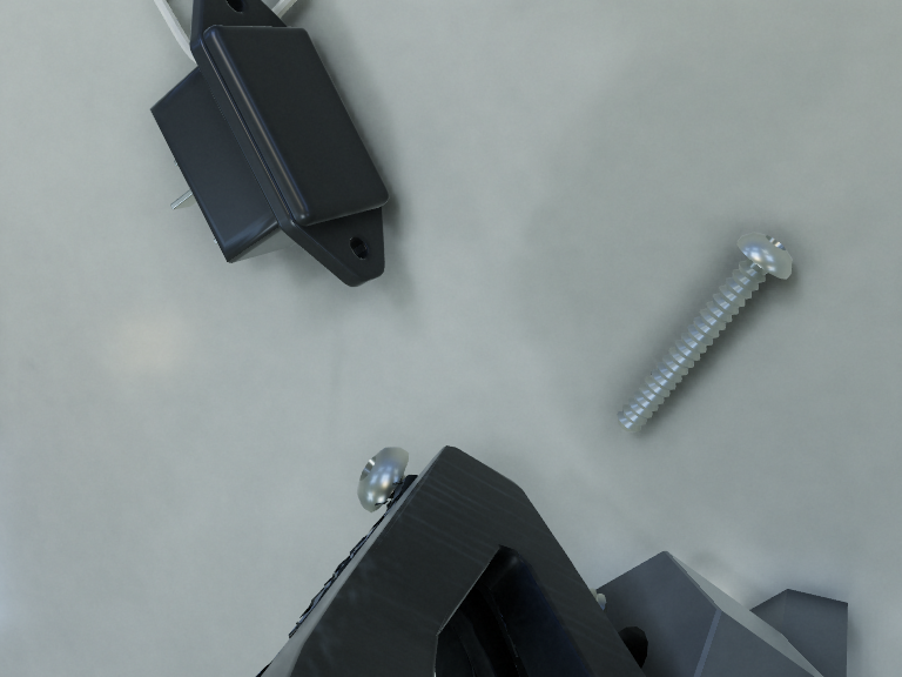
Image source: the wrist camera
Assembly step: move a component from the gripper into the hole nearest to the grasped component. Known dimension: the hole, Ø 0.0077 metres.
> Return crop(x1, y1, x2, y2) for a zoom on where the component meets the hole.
crop(520, 507, 690, 677)
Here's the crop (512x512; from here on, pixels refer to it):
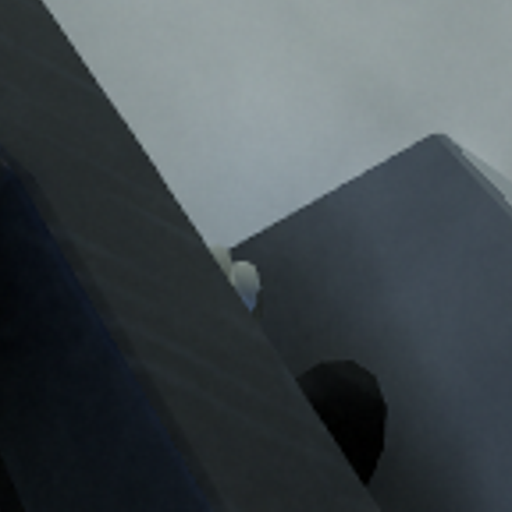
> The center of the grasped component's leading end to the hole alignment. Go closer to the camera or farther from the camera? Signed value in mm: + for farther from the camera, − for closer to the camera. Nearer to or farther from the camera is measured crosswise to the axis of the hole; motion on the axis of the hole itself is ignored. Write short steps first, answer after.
Leading end at (243, 320), hole at (312, 450)
Gap along the axis ≈ 3.3 mm
Pushed straight in, it lands at (301, 359)
Its miss has a component of 56.4 px farther from the camera
Scale that way ≈ 15.96 px/mm
Offset = 56.4 / 15.96 = 3.5 mm
Answer: -3.5
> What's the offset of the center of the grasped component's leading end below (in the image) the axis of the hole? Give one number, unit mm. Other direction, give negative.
-2.7
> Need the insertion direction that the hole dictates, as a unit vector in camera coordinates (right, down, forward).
[0.76, 0.57, 0.32]
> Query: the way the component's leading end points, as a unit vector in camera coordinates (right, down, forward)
[0.80, 0.54, 0.24]
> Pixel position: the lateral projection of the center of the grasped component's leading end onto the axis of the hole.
(252, 411)
